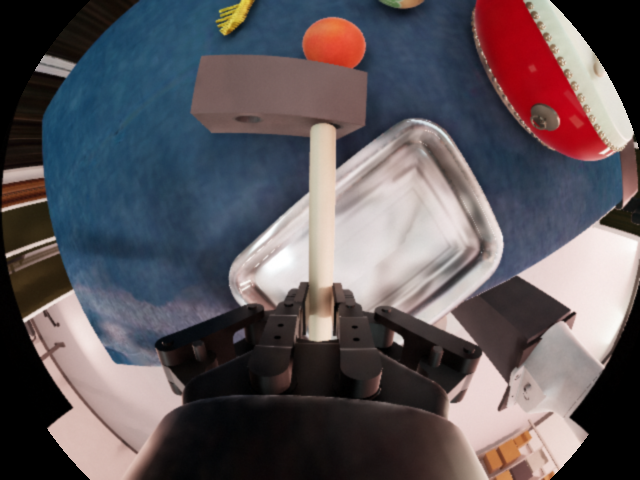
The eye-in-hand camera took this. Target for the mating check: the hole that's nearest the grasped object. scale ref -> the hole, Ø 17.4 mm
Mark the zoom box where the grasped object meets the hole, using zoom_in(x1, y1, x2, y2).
zoom_in(280, 100, 380, 200)
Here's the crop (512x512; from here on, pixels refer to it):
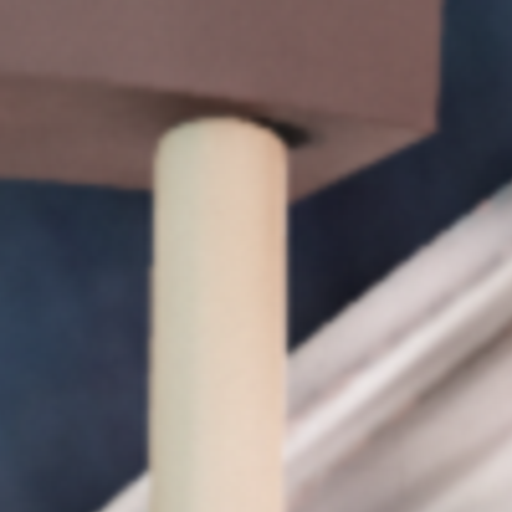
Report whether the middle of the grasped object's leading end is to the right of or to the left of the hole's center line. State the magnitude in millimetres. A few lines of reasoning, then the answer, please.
Leading end at (221, 131), hole at (247, 134)
Gap along the axis ≈ 2.3 mm
Pushed straight in, it lands at (222, 114)
Its miss has a component of 26.9 px to the left
Scale that way ≈ 7.64 px/mm
Offset = 26.9 / 7.64 = 3.5 mm
So: 3.5 mm left
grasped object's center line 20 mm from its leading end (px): (219, 279)
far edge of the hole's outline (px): (246, 148)
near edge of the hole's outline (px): (249, 117)
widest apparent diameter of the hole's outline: 129 px
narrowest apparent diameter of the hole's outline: 31 px
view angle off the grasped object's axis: 70°
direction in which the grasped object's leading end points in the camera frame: [0.01, -0.99, -0.16]
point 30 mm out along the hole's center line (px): (232, 347)
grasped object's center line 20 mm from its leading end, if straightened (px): (209, 281)
